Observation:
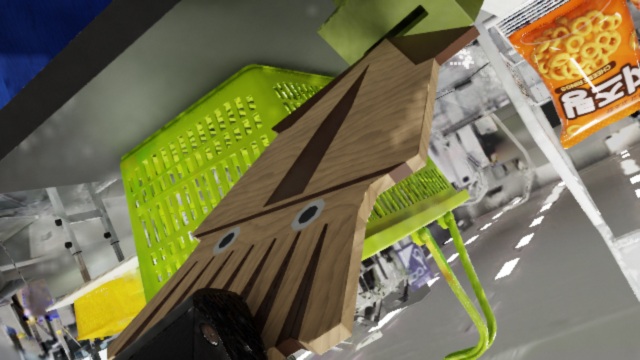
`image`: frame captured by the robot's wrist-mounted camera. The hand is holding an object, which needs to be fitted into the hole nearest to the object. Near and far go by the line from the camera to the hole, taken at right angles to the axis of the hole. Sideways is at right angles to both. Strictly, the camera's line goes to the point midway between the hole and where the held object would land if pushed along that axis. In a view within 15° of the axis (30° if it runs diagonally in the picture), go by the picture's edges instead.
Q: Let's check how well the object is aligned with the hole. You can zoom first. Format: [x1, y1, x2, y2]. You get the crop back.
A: [240, 0, 520, 280]
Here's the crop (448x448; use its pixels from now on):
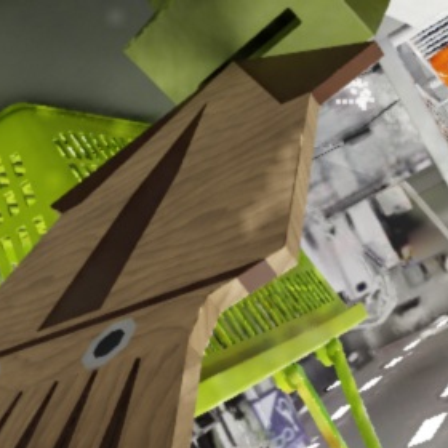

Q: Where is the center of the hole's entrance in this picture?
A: (246, 56)

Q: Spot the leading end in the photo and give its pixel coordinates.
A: (237, 67)

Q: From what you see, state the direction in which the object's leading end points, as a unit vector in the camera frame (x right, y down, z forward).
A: [0.39, -0.66, 0.64]

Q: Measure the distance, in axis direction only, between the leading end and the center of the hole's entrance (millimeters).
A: 2.2 mm

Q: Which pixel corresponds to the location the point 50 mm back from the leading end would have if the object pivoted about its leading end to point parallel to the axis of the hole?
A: (185, 147)

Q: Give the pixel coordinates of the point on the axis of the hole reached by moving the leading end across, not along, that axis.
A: (244, 59)

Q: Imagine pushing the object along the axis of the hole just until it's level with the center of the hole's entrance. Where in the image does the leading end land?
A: (239, 64)

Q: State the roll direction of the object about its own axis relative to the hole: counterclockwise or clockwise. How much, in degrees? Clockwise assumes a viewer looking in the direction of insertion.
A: Clockwise, 9.8 degrees

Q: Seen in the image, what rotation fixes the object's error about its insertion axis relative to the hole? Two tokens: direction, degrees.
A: anticlockwise 9.8

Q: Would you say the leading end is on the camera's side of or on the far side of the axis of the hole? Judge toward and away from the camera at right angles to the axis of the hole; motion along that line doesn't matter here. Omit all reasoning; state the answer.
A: Far side

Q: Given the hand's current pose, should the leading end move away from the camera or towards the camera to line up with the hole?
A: Towards

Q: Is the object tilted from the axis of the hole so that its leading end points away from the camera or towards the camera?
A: Towards
